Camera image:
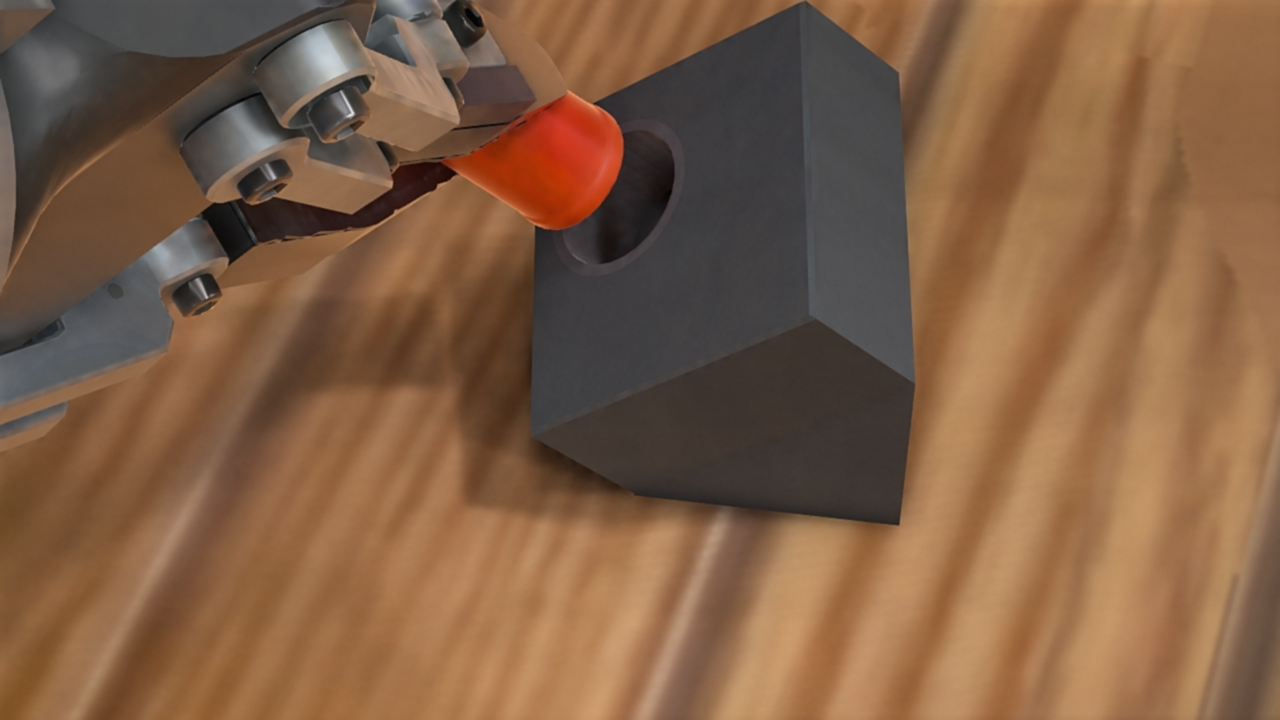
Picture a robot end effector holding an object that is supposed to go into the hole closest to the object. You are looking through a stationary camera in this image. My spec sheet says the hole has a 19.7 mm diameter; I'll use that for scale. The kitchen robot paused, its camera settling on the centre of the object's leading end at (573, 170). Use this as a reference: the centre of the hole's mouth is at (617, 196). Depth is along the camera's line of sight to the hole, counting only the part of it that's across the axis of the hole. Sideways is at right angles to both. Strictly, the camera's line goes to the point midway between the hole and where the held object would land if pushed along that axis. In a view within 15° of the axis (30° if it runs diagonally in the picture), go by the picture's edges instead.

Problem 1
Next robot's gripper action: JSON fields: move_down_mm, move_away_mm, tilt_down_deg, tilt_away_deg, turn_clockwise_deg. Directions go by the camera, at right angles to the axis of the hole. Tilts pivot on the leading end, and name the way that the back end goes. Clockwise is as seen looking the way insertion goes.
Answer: {"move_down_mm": -0.2, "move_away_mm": -0.2, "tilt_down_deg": -1, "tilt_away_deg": 1, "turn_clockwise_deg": 0}
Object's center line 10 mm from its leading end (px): (523, 138)
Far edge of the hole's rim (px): (578, 171)
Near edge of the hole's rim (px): (657, 223)
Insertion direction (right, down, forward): [0.64, 0.39, 0.66]
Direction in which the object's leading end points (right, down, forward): [0.63, 0.37, 0.68]
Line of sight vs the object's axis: 50°
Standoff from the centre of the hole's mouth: 9 mm
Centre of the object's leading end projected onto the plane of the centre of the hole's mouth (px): (615, 197)
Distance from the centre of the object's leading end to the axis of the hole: 0 mm
